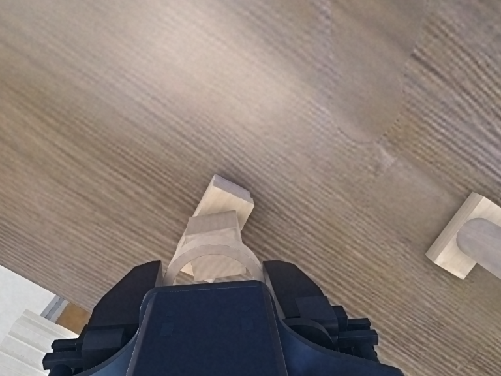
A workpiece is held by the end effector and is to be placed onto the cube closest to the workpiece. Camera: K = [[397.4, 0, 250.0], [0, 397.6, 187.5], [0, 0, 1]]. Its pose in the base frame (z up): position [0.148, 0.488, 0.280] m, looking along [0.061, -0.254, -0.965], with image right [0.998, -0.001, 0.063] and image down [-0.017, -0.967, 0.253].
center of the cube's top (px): (215, 255)
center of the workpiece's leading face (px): (215, 282)
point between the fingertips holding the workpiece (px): (215, 283)
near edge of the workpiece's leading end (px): (217, 234)
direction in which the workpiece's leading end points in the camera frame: [-0.07, -0.11, 0.99]
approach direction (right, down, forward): [-0.06, -0.25, 0.97]
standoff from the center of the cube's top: 48.6 mm
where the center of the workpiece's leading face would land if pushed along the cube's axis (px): (217, 239)
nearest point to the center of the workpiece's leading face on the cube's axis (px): (213, 301)

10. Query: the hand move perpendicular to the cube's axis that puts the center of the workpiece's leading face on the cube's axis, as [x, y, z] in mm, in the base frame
[-1.2, -9.3, 0.0]

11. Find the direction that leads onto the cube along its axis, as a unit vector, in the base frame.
[0.00, 0.00, -1.00]

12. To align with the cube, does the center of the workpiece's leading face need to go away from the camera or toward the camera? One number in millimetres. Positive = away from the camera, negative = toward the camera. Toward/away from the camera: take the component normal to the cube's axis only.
9.4

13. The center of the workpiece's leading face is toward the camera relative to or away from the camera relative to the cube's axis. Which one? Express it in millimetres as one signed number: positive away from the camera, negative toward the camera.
-9.4

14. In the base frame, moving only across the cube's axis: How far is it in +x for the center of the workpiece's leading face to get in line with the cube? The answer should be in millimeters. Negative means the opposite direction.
-1.2

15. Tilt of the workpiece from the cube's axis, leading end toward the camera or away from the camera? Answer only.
away
